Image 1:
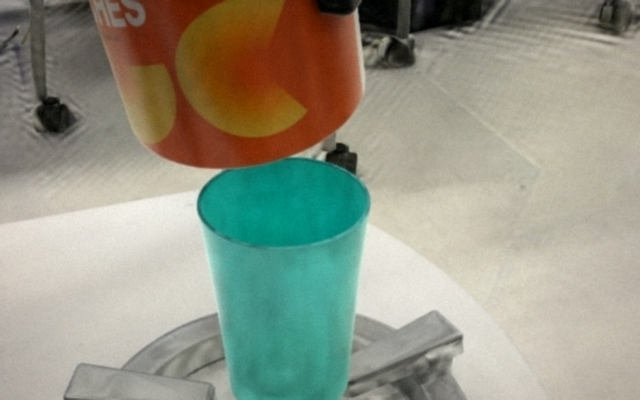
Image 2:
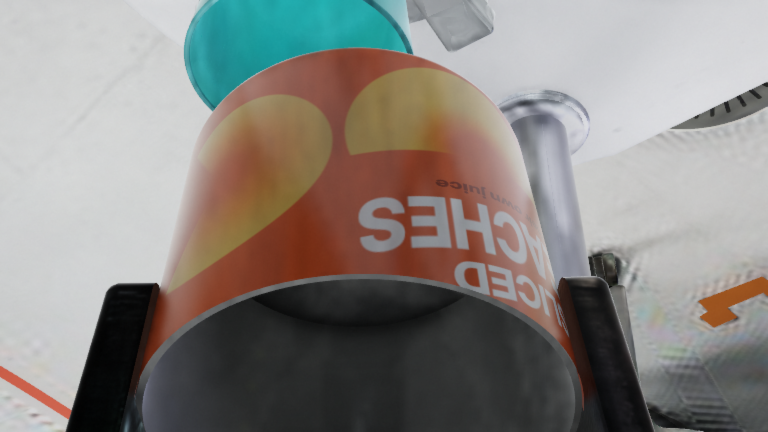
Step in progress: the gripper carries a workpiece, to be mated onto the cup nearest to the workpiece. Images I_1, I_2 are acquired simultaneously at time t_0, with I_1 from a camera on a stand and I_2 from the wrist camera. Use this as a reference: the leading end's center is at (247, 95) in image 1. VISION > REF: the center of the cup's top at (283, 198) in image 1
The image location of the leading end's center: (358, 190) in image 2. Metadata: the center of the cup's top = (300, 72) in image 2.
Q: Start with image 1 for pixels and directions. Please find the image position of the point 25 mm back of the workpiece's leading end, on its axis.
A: (230, 15)
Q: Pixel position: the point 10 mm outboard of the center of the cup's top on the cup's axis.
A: (283, 167)
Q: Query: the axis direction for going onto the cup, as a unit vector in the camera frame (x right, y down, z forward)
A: [0.00, 0.85, 0.53]
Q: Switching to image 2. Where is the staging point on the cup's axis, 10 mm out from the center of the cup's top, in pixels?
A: (296, 106)
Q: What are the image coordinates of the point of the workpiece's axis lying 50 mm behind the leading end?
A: (360, 401)
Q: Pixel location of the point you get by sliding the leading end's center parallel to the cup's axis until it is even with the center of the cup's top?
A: (363, 94)
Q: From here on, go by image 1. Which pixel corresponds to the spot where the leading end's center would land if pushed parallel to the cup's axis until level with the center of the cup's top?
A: (251, 178)
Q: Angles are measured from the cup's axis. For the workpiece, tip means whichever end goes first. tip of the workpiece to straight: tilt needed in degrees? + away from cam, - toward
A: -9°
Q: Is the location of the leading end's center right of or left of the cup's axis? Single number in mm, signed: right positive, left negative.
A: -9
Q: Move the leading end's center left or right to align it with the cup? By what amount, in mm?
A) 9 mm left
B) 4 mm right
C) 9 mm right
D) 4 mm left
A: C
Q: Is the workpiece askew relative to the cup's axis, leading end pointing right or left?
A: right
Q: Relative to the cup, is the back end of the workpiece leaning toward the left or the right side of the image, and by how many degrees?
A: Toward the left side, 8 degrees
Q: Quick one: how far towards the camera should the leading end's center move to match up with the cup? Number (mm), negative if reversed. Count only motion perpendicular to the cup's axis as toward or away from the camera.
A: 11
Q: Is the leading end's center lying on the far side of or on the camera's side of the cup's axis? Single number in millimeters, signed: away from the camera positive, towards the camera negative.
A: 11
